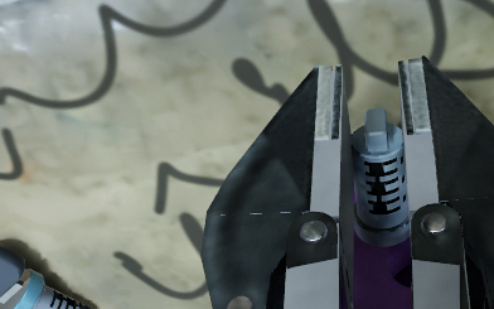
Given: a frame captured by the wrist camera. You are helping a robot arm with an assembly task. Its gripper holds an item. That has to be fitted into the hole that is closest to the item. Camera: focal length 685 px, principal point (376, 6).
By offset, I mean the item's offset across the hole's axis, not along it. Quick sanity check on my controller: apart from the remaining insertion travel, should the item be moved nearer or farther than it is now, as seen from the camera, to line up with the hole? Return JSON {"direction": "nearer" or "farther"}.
{"direction": "farther"}
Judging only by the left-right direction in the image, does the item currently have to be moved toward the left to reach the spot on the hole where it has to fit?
No
